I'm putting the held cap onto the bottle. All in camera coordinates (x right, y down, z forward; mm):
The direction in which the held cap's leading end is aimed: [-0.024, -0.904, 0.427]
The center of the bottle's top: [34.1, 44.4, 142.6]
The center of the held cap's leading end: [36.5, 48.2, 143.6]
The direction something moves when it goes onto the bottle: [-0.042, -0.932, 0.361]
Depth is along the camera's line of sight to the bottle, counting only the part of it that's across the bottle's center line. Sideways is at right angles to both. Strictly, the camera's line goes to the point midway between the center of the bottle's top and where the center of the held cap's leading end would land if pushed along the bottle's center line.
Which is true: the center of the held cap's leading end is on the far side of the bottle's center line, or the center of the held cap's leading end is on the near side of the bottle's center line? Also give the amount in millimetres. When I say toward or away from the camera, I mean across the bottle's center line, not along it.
far side, 2.7 mm
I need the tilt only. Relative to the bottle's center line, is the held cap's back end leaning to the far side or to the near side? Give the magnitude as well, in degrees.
near side, 4°
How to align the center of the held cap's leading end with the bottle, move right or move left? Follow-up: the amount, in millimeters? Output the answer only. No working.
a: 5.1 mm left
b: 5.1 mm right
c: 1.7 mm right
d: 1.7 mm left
d
